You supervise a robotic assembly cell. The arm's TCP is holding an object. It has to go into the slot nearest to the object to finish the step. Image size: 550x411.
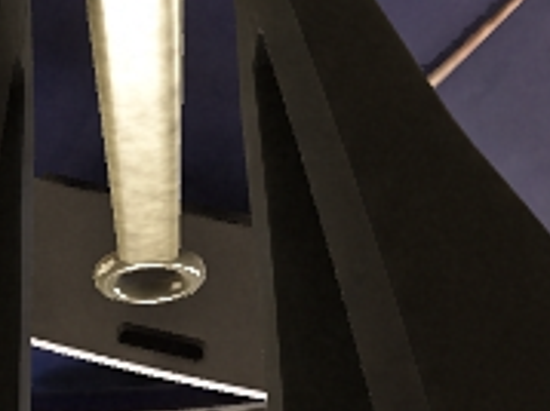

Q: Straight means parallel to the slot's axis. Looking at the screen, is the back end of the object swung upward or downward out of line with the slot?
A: upward
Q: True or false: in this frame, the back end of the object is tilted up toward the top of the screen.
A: True
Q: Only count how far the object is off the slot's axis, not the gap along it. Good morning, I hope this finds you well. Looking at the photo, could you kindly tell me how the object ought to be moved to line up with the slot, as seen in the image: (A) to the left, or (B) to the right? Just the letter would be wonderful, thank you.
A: B
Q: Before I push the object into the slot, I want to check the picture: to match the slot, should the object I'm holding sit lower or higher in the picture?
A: lower
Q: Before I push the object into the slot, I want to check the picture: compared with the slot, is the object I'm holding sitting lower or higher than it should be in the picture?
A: higher
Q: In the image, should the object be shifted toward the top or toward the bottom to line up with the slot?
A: Toward the bottom
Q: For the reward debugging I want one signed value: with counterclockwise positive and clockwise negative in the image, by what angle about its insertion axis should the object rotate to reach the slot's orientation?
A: -17°
